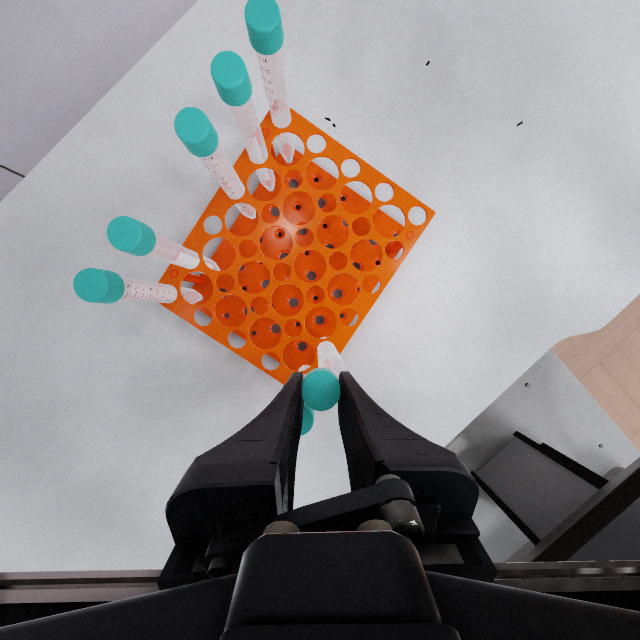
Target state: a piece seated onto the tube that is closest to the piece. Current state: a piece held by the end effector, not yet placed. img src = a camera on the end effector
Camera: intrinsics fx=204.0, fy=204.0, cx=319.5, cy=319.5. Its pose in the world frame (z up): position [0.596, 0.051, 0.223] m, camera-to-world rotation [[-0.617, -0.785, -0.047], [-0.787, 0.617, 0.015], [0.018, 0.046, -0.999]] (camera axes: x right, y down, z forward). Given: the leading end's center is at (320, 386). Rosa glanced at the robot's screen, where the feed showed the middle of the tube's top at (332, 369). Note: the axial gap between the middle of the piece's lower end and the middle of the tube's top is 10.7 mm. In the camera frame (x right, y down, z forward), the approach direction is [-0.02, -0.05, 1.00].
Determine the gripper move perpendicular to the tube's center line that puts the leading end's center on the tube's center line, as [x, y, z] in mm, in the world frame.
[0.7, -9.7, 0.0]

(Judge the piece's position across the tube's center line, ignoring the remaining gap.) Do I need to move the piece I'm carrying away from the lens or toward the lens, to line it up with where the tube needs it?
I need to move it toward the lens.

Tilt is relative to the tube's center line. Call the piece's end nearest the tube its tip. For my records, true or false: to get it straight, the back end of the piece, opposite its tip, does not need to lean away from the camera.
False

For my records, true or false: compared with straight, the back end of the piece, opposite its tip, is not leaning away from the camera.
True

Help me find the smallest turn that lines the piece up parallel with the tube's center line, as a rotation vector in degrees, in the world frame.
[-5, -7, 0]

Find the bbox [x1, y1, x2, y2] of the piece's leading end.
[301, 367, 339, 406]

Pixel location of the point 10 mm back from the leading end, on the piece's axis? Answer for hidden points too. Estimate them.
(320, 390)

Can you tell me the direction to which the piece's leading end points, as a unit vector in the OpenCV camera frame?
[-0.01, 0.11, 0.99]

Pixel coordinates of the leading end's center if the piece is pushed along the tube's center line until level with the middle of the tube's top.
(320, 380)

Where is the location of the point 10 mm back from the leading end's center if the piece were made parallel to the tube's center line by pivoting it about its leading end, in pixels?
(321, 393)

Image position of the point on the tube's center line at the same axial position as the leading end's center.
(333, 375)
